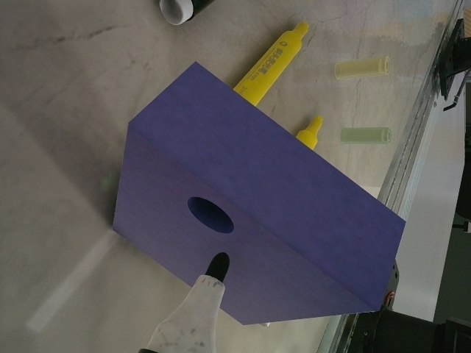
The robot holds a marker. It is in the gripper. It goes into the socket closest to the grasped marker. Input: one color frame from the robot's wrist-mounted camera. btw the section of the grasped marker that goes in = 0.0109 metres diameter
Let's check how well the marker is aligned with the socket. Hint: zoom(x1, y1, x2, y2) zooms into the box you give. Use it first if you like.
zoom(140, 83, 410, 353)
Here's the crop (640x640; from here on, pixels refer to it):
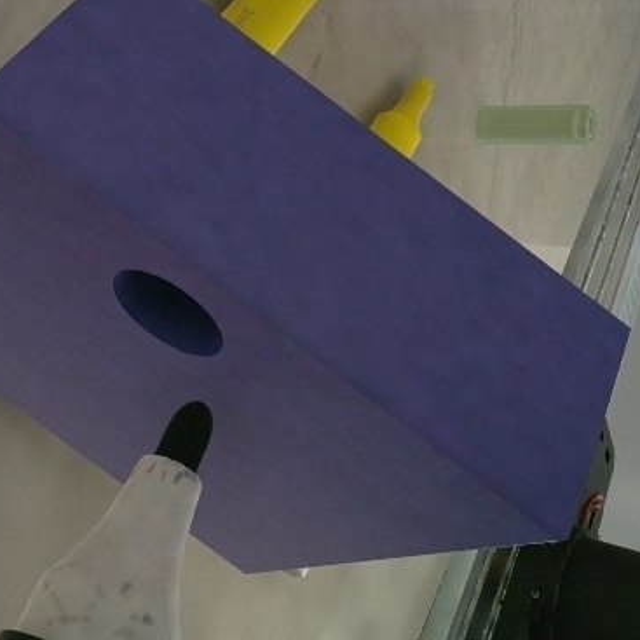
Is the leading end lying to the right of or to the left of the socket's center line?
Right
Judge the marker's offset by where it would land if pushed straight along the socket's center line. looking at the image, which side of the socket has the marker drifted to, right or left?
right
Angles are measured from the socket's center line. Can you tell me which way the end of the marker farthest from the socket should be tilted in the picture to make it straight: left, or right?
Left
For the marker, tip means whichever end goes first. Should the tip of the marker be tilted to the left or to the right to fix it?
The tip should be tilted to the right.
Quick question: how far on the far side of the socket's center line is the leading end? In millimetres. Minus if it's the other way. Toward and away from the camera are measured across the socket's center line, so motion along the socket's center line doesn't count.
2.9
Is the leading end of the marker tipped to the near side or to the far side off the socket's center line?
Far side
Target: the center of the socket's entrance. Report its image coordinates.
[166, 314]
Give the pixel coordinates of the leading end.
[202, 403]
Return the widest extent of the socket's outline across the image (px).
129
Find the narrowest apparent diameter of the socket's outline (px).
54
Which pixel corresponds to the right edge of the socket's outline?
[220, 350]
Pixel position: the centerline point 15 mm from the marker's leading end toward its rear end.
[139, 544]
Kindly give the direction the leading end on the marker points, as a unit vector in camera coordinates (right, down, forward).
[0.36, -0.72, 0.59]
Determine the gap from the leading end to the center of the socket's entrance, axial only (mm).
4.6
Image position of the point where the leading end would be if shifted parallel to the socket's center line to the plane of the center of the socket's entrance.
[224, 367]
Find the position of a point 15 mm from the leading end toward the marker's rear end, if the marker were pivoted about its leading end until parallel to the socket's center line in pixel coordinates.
[119, 535]
